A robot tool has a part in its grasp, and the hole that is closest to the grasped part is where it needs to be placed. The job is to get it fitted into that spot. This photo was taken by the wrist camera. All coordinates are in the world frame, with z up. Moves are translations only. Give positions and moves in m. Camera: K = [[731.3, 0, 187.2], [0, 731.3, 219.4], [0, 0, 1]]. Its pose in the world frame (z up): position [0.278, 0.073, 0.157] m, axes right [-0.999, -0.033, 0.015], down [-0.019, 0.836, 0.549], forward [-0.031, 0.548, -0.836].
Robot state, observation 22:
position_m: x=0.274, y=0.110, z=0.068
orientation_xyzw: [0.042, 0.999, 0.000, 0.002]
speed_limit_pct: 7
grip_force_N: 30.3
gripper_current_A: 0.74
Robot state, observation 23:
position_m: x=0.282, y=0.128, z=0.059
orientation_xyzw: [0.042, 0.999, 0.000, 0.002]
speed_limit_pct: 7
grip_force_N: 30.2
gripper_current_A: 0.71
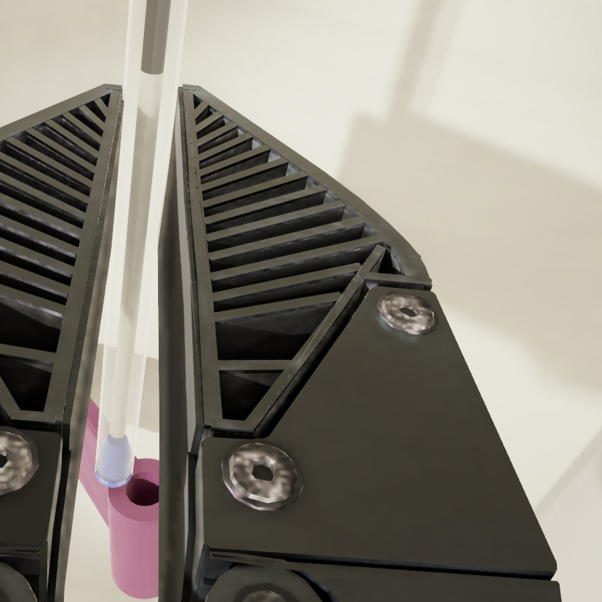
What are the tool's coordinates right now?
x=0.282, y=0.128, z=0.059

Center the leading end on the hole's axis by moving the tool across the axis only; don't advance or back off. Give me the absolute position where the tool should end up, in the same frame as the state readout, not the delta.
x=0.276, y=0.128, z=0.052

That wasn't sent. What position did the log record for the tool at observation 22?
x=0.274, y=0.110, z=0.068

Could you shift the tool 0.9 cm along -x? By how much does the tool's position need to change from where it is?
x=-0.009, y=0.000, z=0.000
